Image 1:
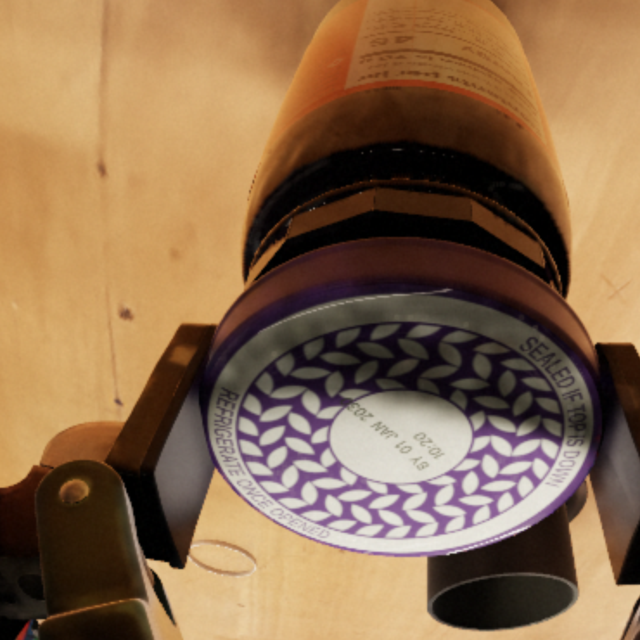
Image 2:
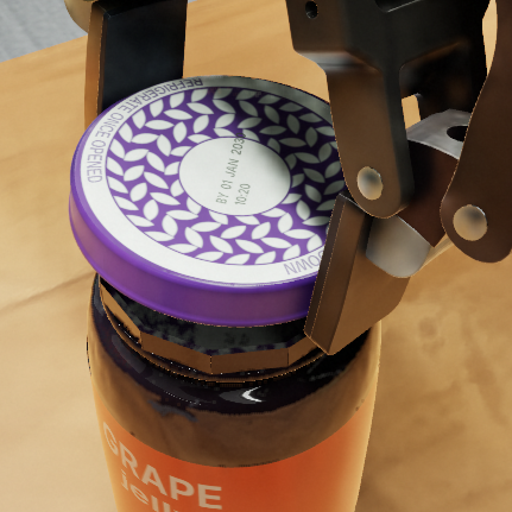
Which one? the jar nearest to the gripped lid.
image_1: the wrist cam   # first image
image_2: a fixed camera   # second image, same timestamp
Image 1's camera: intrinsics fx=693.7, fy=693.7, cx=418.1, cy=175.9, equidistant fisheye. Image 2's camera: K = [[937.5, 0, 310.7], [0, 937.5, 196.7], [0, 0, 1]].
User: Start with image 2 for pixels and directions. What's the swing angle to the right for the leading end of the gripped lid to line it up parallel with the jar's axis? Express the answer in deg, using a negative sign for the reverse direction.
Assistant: +5

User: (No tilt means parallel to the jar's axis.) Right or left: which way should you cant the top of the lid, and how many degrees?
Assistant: Left, 5 degrees

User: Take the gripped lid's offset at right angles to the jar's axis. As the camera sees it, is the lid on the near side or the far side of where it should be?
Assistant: the near side

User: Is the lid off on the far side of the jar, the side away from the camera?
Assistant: No

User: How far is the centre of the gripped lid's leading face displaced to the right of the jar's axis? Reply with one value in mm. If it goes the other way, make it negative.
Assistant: 0

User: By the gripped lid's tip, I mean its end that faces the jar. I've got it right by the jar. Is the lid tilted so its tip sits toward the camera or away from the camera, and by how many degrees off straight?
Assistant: Tip toward the camera, 3°

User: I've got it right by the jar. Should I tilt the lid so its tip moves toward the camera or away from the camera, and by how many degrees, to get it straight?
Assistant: Tip away from the camera, 3°
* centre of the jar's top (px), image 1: [402, 346]
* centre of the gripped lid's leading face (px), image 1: [402, 404]
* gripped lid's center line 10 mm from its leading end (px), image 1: [400, 447]
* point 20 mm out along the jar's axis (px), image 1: [397, 432]
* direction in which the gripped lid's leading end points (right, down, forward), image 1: [0.01, -0.43, 0.90]
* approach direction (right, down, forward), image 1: [0.02, -0.52, 0.86]
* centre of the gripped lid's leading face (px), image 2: [232, 204]
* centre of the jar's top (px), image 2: [234, 242]
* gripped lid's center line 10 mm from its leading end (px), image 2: [236, 168]
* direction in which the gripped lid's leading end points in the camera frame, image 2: [-0.13, 0.73, 0.67]
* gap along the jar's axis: 13 mm
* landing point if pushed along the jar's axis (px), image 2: [233, 245]
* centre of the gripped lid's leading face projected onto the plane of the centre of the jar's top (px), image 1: [404, 349]
